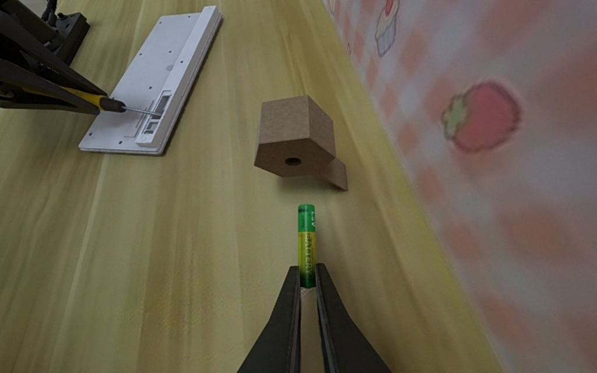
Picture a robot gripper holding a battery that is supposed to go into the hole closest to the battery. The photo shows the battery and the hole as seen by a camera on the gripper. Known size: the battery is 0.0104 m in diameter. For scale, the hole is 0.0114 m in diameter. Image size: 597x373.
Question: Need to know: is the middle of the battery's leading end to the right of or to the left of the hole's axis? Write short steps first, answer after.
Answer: Leading end at (306, 205), hole at (293, 161)
Gap along the axis ≈ 29.8 mm
Pushed straight in, it lands at (305, 162)
Its miss has a component of 12.0 px right
Scale that way ≈ 1.49 px/mm
Offset = 12.0 / 1.49 = 8.1 mm
Answer: right
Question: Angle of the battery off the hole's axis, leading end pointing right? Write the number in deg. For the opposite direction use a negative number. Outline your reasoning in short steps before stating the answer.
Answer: Leading end at (306, 205)
30 mm back along its center line: (307, 258)
If it were straight, that would be at (307, 258)
The difference has a component of 0.3 px left
At about 1.8 px/mm, that's 0.3 / 1.8 = 0.2 mm
Its back end leans asin(0.2 / 30) = 0° that way
Answer: 0
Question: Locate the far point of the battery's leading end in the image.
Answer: (306, 207)
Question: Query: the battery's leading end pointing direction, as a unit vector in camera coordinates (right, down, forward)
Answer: [0.00, -0.94, 0.34]
